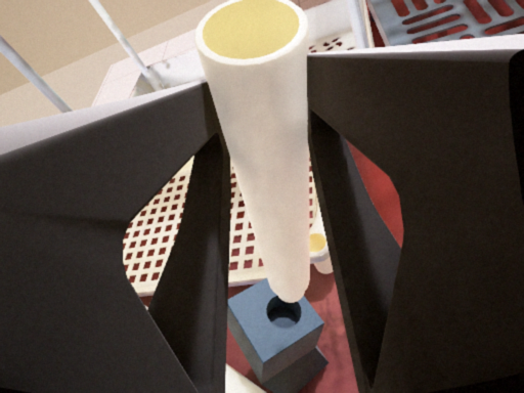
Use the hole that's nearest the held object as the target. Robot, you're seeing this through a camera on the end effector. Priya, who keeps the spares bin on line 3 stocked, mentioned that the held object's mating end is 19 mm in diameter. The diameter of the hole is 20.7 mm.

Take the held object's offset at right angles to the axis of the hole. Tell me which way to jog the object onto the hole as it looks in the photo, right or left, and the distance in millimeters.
Left, 1 millimeter
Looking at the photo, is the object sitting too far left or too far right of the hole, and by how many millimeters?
Too far right, 1 mm
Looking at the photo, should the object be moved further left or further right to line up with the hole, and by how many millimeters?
Further left, 1 mm
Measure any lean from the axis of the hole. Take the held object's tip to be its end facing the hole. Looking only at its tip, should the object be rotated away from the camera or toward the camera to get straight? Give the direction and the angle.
Toward the camera, 10.6°
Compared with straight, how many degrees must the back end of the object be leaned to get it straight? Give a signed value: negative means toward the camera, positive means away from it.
+10.6°
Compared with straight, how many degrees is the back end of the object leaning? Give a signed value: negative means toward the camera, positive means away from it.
-10.6°
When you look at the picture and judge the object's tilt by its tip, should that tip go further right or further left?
The tip should go further left.
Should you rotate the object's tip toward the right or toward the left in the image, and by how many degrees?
Toward the left, 5.9°
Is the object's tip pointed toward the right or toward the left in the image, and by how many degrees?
Toward the right, 5.9°
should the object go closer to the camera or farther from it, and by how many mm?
farther from the camera, 7 mm
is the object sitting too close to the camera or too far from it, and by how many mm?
too close to the camera, 7 mm
